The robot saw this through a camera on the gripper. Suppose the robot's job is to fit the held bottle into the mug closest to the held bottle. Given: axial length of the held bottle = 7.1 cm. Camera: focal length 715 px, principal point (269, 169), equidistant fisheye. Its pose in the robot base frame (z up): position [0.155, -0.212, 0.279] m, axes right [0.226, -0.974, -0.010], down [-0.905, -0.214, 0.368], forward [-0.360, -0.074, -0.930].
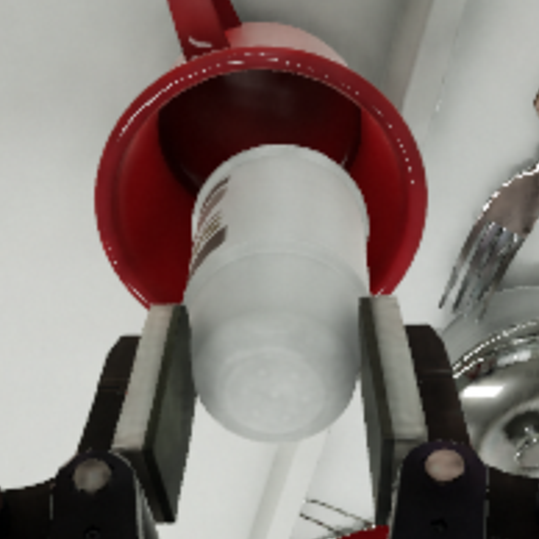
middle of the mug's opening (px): (262, 216)
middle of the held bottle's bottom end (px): (280, 227)
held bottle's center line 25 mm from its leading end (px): (278, 272)
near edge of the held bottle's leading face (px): (282, 143)
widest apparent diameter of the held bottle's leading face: 174 px
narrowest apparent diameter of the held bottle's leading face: 158 px
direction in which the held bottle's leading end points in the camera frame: [0.03, -0.34, 0.94]
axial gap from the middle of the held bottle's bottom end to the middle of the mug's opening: 6.6 mm
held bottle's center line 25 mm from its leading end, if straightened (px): (280, 275)
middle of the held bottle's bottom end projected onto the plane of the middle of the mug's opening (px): (280, 216)

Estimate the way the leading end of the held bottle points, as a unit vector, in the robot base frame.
[-0.03, -0.02, -1.00]

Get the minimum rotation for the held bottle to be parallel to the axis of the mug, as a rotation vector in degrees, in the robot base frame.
[1, -1, 0]

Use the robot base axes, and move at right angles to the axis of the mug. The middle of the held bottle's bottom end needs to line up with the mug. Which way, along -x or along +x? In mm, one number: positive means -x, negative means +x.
1.2

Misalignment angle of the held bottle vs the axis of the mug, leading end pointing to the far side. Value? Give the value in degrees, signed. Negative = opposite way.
2

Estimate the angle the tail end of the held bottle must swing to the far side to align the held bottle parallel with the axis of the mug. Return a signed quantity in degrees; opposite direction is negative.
2
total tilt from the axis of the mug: 2°
